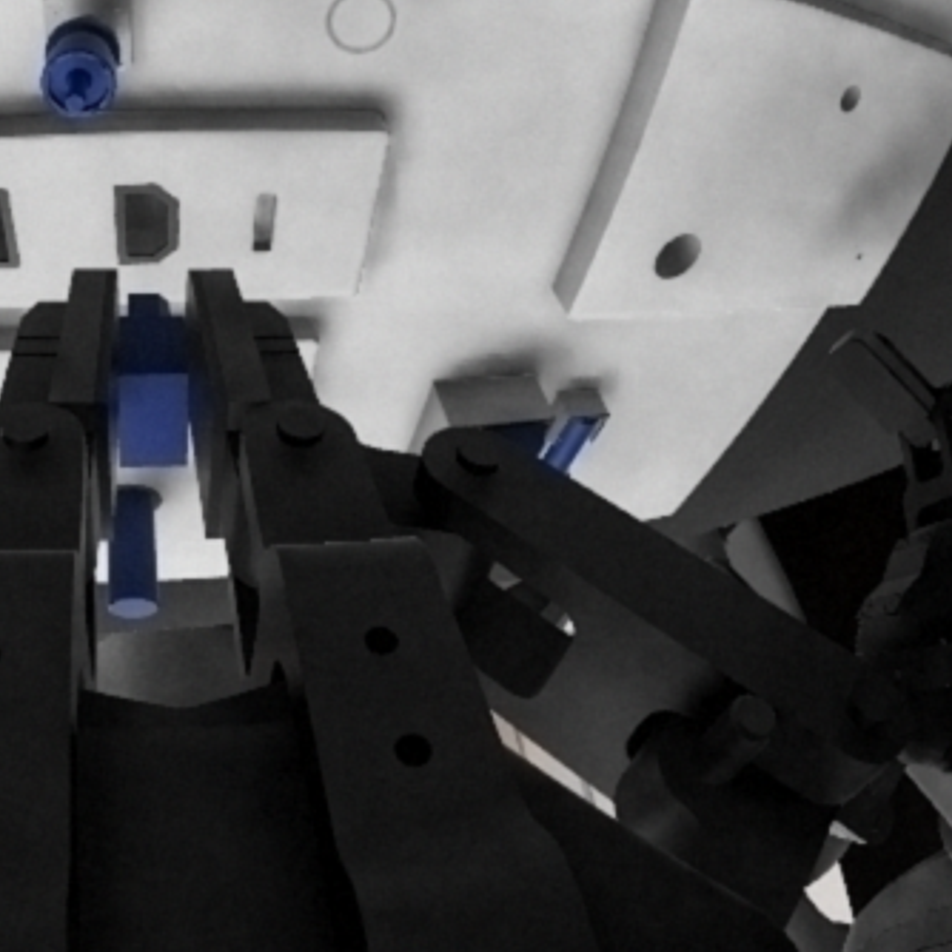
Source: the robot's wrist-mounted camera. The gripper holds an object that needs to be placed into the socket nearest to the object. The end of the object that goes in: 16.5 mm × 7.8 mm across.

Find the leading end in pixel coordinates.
(148, 329)
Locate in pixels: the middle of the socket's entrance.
(147, 226)
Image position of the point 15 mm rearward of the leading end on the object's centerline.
(150, 380)
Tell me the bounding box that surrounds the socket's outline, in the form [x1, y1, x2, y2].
[126, 194, 167, 256]
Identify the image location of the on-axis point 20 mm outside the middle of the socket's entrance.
(149, 283)
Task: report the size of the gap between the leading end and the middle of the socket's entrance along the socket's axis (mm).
38 mm
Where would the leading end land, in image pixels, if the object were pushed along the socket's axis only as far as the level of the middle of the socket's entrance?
(144, 213)
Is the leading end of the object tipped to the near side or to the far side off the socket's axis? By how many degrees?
far side, 8.1°
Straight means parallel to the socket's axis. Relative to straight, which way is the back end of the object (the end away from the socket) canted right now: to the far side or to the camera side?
Camera side
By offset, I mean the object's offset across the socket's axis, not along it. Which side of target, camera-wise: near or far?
Near.
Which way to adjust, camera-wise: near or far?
Far.
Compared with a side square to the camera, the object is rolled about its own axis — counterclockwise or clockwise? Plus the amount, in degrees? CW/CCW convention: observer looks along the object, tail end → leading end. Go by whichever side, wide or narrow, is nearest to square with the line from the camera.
clockwise, 2.7°
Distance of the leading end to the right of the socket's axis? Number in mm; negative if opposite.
-1
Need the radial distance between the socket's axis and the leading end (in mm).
4 mm
